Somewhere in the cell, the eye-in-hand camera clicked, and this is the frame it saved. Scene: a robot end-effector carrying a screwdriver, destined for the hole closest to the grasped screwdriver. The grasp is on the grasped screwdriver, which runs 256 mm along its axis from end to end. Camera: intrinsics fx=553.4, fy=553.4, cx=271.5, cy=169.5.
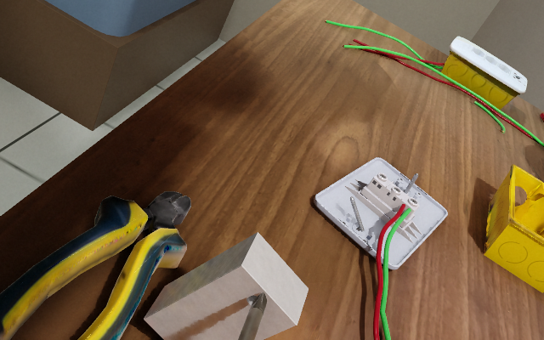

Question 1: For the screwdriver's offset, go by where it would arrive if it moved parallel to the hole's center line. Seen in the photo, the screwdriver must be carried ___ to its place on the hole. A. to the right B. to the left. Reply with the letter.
B

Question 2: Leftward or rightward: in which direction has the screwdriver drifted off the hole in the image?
Rightward

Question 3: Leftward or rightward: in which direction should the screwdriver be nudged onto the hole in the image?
Leftward

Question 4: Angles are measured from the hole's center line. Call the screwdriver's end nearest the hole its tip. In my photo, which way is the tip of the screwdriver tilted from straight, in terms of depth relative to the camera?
Away from the camera

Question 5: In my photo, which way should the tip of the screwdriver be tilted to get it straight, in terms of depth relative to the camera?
Toward the camera

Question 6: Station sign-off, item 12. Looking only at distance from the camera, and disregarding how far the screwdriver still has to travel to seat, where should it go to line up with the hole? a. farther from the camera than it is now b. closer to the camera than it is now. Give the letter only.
a

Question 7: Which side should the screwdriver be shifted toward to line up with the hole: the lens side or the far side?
the far side
